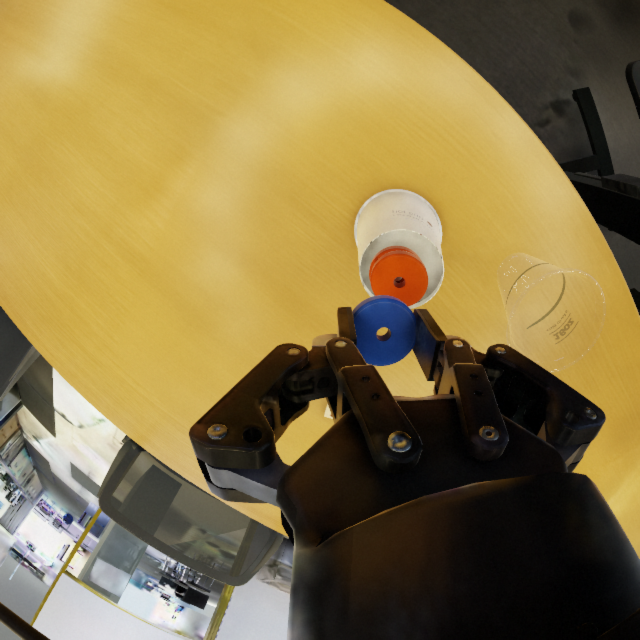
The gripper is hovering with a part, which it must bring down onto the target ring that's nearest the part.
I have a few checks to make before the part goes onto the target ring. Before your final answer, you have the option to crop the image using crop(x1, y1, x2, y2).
crop(290, 230, 460, 400)
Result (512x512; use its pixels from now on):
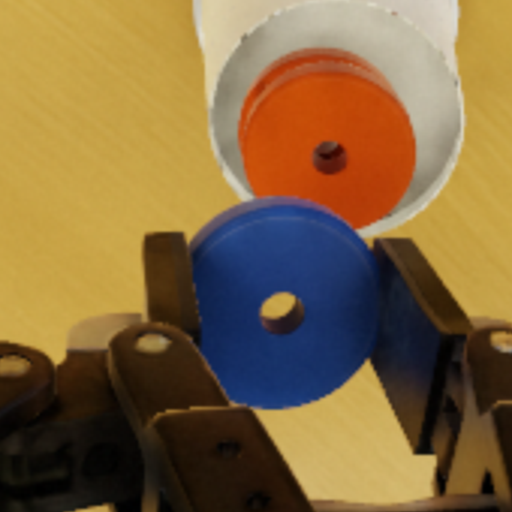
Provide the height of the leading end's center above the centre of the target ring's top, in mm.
40.3 mm
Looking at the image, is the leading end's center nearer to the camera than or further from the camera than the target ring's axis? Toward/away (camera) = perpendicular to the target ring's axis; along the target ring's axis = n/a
Further
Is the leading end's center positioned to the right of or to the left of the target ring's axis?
Left
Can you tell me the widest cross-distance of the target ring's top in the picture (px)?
174 px
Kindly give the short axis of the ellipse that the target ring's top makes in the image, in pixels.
159 px
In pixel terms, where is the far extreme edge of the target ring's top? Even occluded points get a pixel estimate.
[327, 237]
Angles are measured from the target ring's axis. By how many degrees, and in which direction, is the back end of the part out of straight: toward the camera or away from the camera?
11°, toward the camera
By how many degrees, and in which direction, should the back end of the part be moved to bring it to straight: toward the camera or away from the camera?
11°, away from the camera
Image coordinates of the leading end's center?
[272, 295]
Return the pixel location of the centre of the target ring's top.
[329, 158]
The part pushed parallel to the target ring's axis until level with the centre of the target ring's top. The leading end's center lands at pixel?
[279, 199]
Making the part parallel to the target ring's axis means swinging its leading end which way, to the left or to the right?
Right
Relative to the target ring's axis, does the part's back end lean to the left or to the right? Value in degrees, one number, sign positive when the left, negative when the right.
-12
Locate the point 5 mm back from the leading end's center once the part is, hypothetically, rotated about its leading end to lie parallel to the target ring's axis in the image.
[271, 309]
